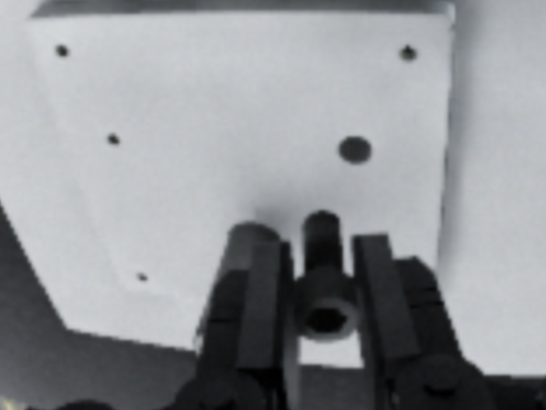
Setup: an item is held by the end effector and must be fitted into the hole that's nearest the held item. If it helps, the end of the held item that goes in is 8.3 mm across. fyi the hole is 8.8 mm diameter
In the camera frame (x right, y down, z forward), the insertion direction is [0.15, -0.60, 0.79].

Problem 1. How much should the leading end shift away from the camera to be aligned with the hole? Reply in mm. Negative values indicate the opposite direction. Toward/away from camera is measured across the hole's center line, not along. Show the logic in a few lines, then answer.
Leading end at (321, 224), hole at (355, 150)
Gap along the axis ≈ 31.4 mm
Pushed straight in, it lands at (339, 136)
Its miss has a component of 10.7 px toward the camera
Scale that way ≈ 3.06 px/mm
Offset = 10.7 / 3.06 = 3.5 mm
So: +3.5
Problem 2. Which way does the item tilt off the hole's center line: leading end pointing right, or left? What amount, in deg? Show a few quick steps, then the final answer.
Leading end at (321, 224)
20 mm back along its center line: (324, 289)
If it were straight, that would be at (305, 296)
The difference has a component of 17.2 px right
At about 5.18 px/mm, that's 17.2 / 5.18 = 3.3 mm
Its tail end leans asin(3.3 / 20) = 9° that way, so its leading end points left
So: left, 9°
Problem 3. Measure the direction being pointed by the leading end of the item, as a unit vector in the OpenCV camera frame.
[-0.04, -0.51, 0.86]
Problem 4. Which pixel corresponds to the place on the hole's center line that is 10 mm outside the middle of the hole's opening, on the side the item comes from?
(350, 175)
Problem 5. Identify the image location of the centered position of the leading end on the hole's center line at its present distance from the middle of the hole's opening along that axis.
(339, 238)
